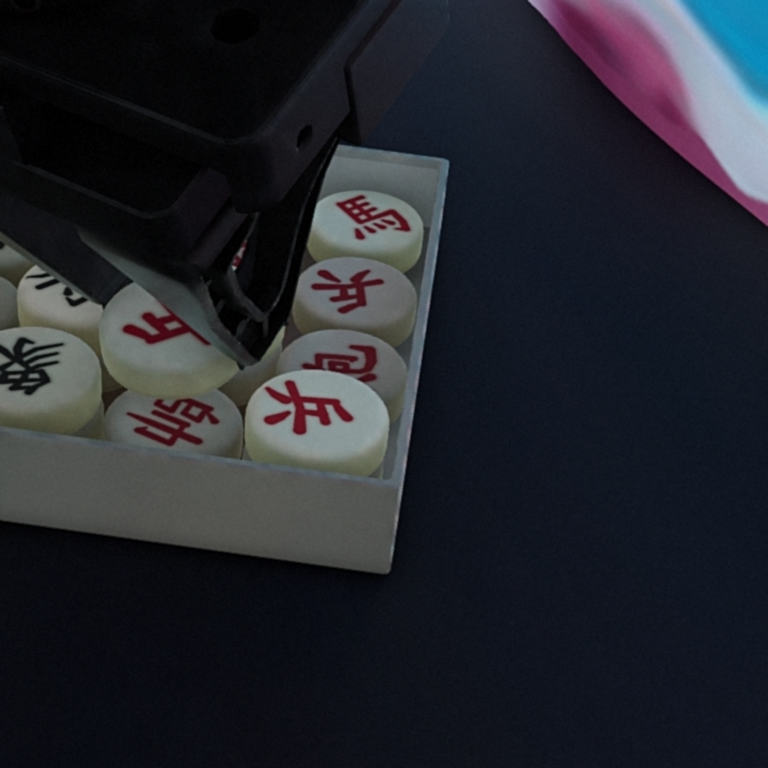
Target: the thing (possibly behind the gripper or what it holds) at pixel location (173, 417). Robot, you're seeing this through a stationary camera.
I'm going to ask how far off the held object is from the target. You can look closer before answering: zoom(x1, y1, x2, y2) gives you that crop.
zoom(50, 270, 300, 520)
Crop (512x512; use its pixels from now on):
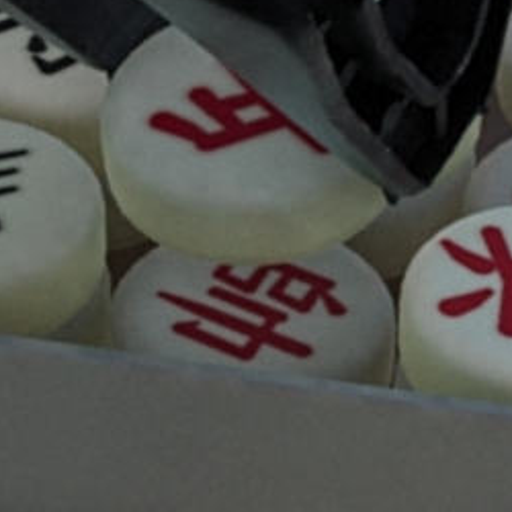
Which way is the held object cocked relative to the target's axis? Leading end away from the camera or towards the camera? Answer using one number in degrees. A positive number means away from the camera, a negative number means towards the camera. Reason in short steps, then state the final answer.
If it were straight, the held object would be seen about 53° from end-on
It's seen about 46° from end-on
Its tail end leans 53 - 46 = 7° towards the camera, so its leading end points away from the camera
Final answer: 7
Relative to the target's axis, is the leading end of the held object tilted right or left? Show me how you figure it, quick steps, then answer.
Leading end at (257, 170)
10 mm back along its center line: (250, 87)
If it were straight, that would be at (258, 79)
The difference has a component of 8.8 px left
At about 11.5 px/mm, that's 8.8 / 11.5 = 0.8 mm
Its tail end leans asin(0.8 / 10) = 5° that way, so its leading end points right
Final answer: Right
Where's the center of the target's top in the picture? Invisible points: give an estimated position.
(252, 302)
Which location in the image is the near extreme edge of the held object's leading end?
(257, 275)
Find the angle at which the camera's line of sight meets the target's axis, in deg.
50 deg
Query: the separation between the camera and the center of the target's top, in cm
30.6 cm
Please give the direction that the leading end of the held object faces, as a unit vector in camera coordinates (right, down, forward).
[-0.02, 0.71, 0.71]
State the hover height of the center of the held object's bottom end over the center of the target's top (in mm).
15.5 mm
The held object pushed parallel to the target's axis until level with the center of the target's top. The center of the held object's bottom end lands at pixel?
(255, 302)
